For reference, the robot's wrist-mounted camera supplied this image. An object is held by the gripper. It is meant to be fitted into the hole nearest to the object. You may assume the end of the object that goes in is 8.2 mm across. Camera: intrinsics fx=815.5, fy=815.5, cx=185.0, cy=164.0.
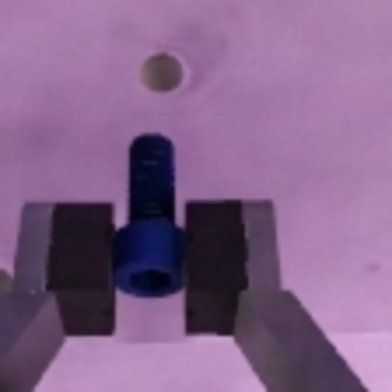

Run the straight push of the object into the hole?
Not yet. Tilt the object's rear end 4.1 deg to the right and 15.2 deg nearer to the camera, pivoting on its leading end. Move the object 3 mm to the right and 1 mm nearer to the camera. Then push it straight in.
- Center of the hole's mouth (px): (161, 73)
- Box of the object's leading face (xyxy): [128, 131, 174, 159]
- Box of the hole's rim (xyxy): [139, 54, 183, 92]
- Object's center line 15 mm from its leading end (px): (150, 214)
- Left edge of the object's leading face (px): (128, 146)
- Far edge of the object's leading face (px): (153, 159)
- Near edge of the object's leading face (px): (149, 131)
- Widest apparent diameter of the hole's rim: 44 px
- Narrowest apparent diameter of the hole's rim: 38 px
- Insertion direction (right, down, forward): [-0.07, -0.60, 0.79]
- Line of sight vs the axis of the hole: 30.9 deg
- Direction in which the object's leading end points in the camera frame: [-0.01, -0.79, 0.61]
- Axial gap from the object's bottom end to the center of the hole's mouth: 24 mm
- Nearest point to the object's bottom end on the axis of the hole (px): (168, 140)
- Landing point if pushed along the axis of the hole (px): (146, 78)
